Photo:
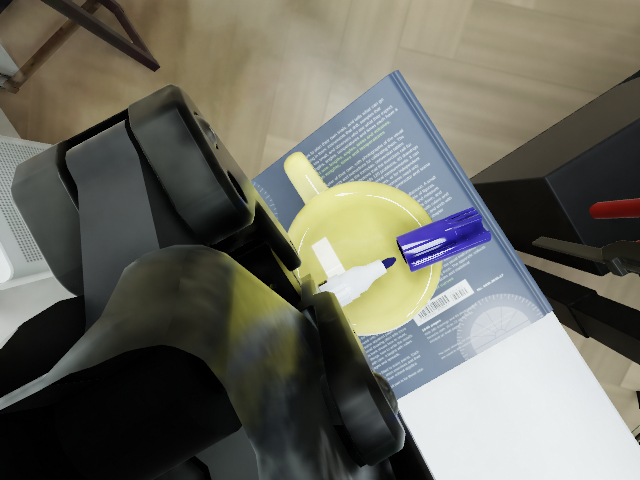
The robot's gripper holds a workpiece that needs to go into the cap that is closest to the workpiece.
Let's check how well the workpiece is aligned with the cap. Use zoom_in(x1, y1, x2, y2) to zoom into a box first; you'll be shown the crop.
zoom_in(330, 210, 430, 310)
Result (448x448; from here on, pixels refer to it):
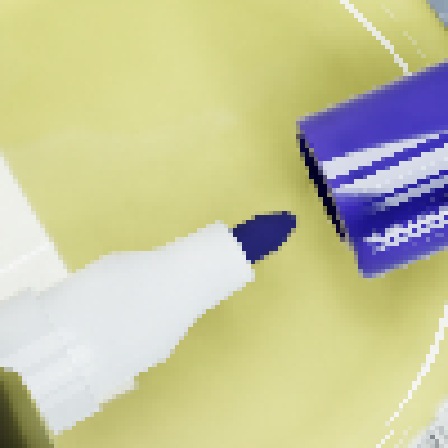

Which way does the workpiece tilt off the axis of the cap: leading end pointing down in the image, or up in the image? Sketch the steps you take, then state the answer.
Leading end at (296, 216)
30 mm back along its center line: (52, 353)
If it were straight, that would be at (38, 317)
The difference has a component of 37.1 px down in the image
At about 9.33 px/mm, that's 37.1 / 9.33 = 4.0 mm
Its tail end leans asin(4.0 / 30) = 8° that way, so its leading end points up in the image
Answer: up

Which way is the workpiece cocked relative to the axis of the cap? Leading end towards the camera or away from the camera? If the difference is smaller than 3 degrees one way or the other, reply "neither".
away

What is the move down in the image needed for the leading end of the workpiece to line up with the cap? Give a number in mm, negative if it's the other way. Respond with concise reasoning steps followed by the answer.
Leading end at (296, 216), cap at (320, 186)
Gap along the axis ≈ 4.0 mm
Pushed straight in, it lands at (332, 202)
Its miss has a component of 18.6 px down in the image
Scale that way ≈ 9.33 px/mm
Offset = 18.6 / 9.33 = 2.0 mm
Answer: -2.0
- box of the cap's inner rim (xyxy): [296, 131, 346, 242]
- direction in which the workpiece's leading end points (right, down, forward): [0.87, -0.49, 0.02]
